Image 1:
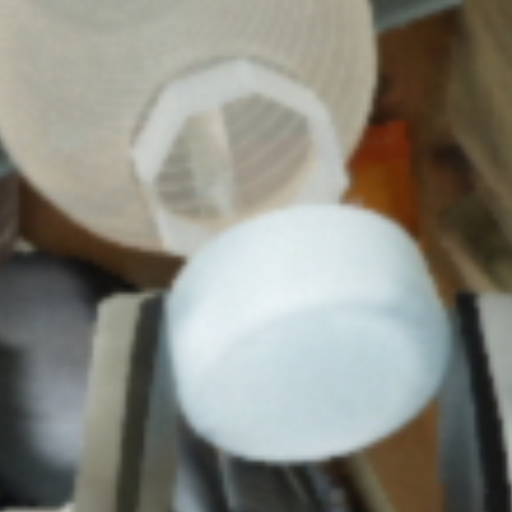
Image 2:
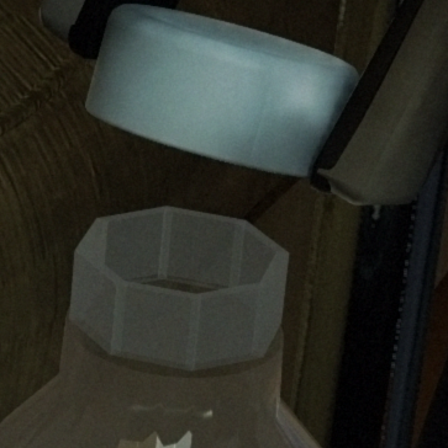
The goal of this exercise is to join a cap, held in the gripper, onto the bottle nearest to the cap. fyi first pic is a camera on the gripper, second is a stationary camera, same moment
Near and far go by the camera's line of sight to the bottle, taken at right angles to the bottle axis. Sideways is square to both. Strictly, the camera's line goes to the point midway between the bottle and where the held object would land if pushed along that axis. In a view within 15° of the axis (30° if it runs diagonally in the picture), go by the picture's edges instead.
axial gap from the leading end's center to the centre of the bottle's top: 9 mm
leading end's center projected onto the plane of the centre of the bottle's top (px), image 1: (280, 265)
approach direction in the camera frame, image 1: [-0.24, -0.36, 0.90]
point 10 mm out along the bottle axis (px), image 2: (191, 170)
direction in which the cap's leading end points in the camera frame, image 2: [-0.25, 0.95, 0.21]
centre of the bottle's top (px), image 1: (247, 183)
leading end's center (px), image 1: (296, 299)
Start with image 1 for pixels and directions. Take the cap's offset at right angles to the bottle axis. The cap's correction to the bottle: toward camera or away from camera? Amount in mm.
Toward camera, 12 mm.
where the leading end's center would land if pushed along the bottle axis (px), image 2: (201, 209)
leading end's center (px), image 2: (209, 142)
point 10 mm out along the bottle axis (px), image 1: (264, 219)
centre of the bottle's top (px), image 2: (182, 250)
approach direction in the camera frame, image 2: [-0.07, 0.88, 0.47]
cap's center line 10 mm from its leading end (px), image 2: (231, 59)
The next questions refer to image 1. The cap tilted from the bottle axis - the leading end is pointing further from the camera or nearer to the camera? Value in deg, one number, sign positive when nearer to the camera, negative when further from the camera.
17
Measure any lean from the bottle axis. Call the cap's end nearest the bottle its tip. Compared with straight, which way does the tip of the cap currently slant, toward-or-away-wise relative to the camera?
Toward the camera
